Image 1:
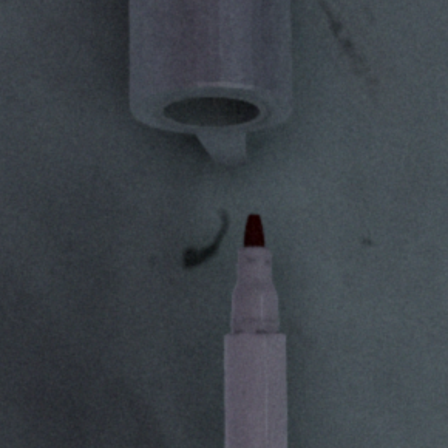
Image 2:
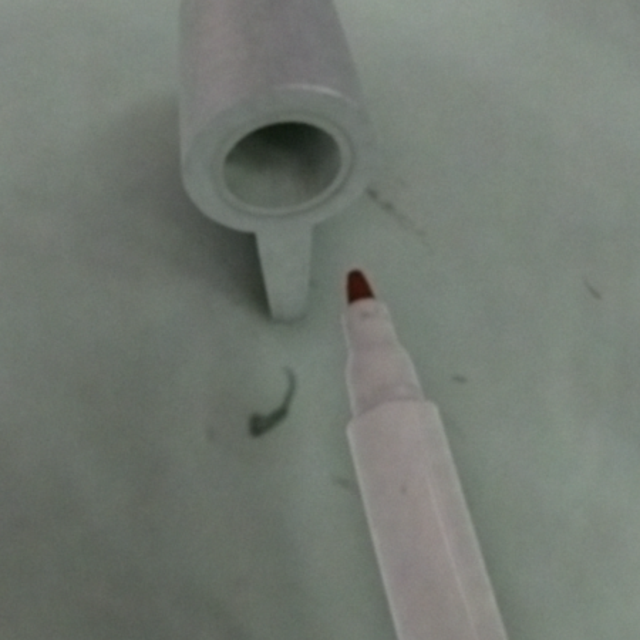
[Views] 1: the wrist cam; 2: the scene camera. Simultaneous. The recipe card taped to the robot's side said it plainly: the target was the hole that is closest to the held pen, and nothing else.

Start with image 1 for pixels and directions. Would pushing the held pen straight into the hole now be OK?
Not yet. Move the held pen 6.1 mm left and 2.3 mm closer to the camera. Then slide it straight in.
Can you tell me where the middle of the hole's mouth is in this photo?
(211, 112)
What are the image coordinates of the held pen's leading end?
(253, 214)
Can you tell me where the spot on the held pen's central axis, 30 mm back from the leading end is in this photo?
(255, 414)
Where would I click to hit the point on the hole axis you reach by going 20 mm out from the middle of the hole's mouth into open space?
(213, 244)
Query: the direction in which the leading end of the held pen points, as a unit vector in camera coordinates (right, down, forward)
[-0.01, -1.00, 0.10]
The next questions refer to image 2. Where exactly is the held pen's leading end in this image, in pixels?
(354, 272)
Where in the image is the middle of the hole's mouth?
(282, 167)
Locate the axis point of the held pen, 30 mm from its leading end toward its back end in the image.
(422, 533)
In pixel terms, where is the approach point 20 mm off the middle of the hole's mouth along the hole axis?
(309, 302)
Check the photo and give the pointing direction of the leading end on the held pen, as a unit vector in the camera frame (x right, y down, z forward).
[-0.27, -0.84, 0.47]
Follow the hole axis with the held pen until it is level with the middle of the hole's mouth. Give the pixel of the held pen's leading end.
(329, 177)
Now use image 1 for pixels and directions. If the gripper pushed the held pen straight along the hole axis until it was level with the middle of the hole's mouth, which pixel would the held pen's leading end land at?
(252, 116)
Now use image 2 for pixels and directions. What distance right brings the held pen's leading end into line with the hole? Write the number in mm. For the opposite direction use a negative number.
-5.4
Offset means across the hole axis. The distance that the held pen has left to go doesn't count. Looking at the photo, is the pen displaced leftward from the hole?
No
